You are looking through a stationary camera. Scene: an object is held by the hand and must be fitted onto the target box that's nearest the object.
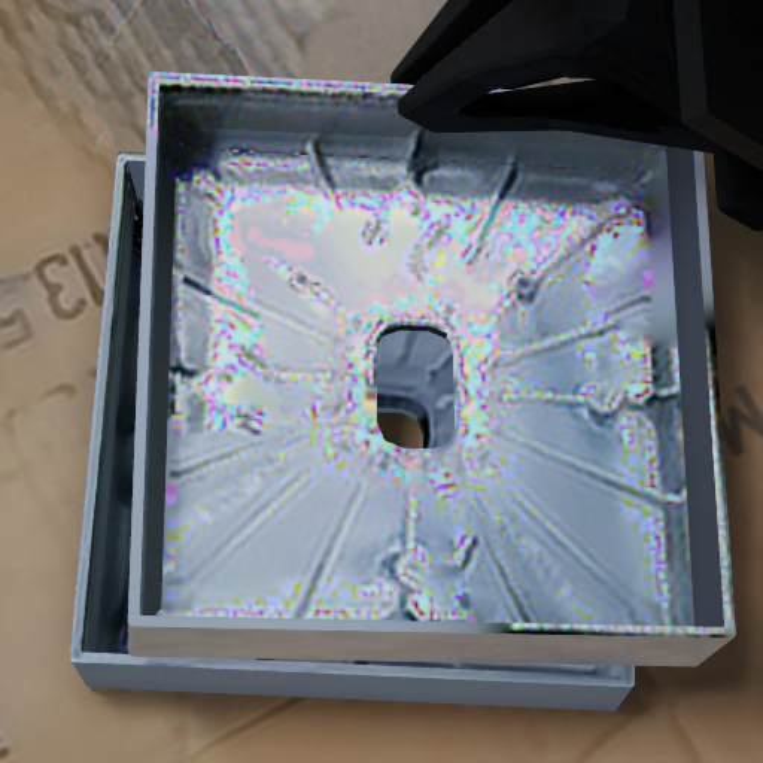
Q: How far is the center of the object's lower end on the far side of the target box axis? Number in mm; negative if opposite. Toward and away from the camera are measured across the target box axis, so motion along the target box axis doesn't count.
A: 2.3

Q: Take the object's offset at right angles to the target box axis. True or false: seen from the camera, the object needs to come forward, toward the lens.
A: True

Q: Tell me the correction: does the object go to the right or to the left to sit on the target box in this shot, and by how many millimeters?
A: To the left, 11.7 millimeters

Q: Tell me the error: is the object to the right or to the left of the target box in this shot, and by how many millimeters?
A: To the right, 11.7 millimeters

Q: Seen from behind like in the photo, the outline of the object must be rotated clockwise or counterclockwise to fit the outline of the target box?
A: clockwise

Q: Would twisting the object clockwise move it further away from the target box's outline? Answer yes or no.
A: No

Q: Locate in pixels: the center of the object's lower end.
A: (414, 391)

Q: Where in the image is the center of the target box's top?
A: (364, 407)

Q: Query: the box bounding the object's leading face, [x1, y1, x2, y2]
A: [128, 133, 699, 666]

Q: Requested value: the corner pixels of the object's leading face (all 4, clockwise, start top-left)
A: (148, 133), (668, 155), (699, 666), (128, 657)

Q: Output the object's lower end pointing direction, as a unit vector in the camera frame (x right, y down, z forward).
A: [-0.10, 0.34, 0.94]

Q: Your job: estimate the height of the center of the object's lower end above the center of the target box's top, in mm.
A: 8.1 mm

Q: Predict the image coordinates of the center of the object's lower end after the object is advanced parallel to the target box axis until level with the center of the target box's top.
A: (413, 402)

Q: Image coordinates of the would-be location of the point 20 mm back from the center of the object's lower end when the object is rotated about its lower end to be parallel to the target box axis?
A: (418, 362)
